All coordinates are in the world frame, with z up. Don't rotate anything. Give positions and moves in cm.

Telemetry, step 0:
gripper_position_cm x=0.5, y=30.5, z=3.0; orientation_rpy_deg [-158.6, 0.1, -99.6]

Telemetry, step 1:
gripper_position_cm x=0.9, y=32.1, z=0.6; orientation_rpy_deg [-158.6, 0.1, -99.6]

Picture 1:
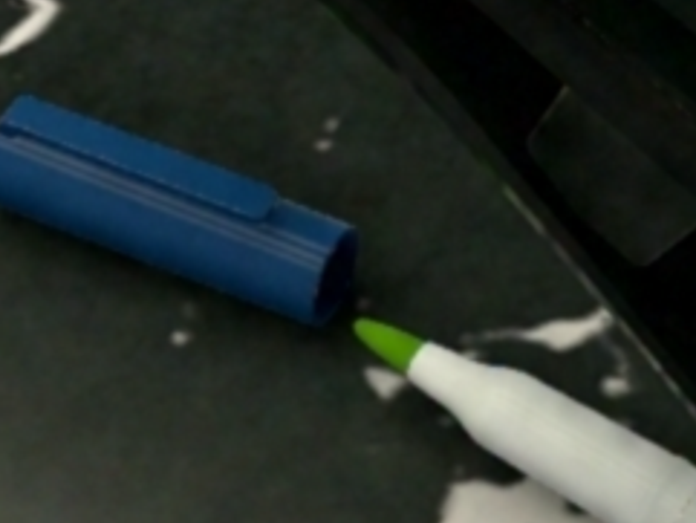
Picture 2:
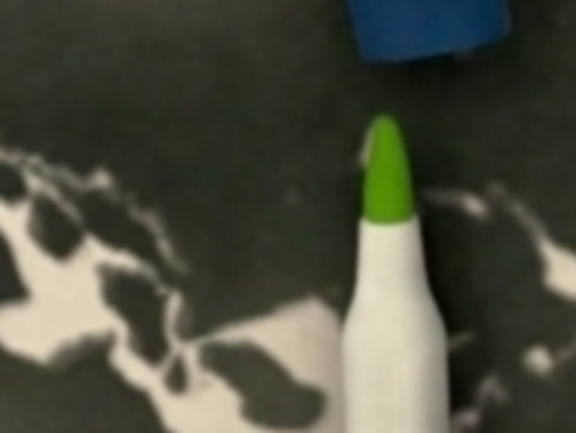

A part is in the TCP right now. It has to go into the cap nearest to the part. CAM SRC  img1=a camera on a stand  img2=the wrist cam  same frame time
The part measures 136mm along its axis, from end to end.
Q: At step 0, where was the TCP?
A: x=0.5, y=30.5, z=3.0
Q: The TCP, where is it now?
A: x=0.9, y=32.1, z=0.6
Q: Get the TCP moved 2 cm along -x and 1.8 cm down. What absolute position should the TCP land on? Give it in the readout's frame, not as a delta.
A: x=-1.1, y=32.1, z=-1.2
